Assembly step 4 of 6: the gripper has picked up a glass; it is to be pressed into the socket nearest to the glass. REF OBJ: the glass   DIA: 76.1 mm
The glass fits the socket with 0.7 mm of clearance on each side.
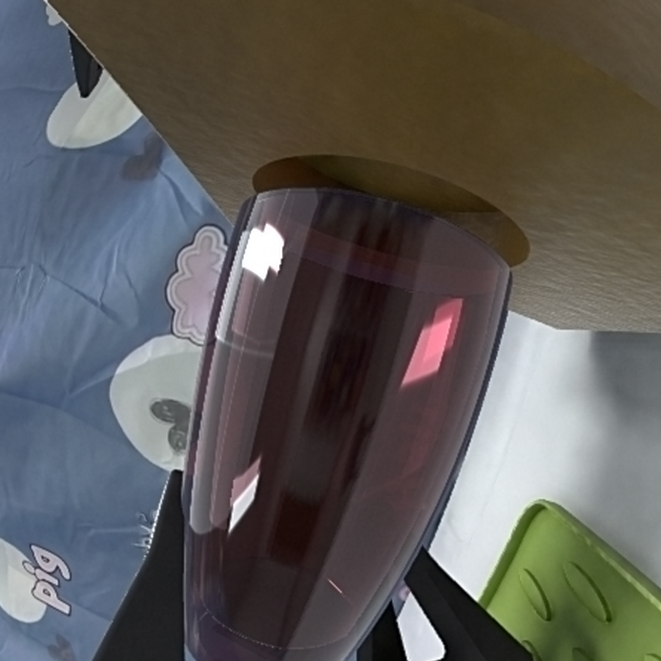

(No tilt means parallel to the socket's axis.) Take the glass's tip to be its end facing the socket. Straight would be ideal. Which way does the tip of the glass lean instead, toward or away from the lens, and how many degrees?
Away from the lens, 3.9°
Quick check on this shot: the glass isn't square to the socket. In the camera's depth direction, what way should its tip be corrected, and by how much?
Toward the camera, 3.9°
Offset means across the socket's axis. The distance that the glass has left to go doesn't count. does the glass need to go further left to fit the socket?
no
